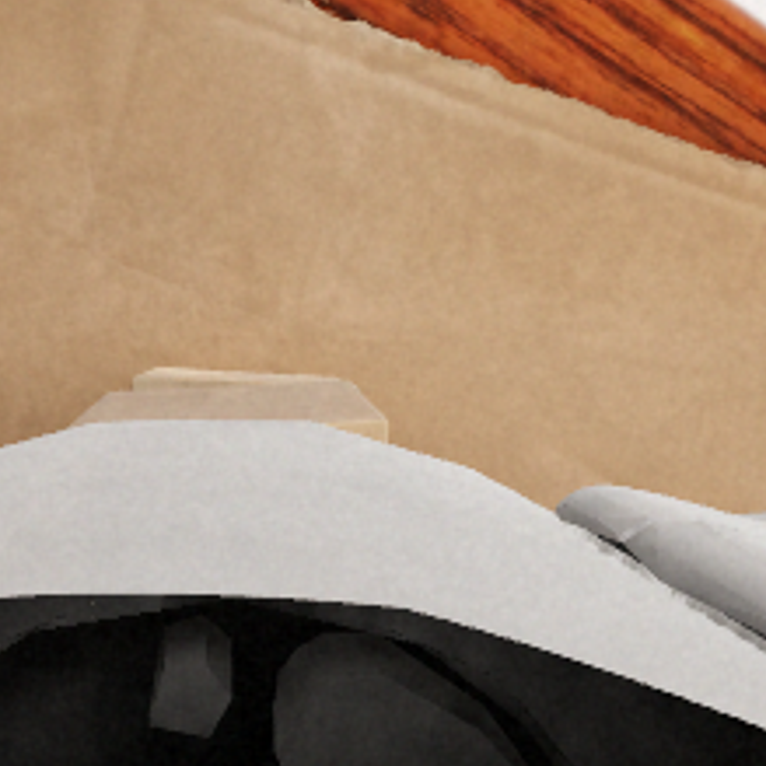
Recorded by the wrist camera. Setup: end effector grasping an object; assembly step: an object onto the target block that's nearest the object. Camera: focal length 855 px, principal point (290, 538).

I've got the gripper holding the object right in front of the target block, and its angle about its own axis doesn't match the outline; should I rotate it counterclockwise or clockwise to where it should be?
Rotate it 6° clockwise.
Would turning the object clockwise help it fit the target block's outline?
Yes.
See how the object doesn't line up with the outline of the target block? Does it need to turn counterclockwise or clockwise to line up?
clockwise
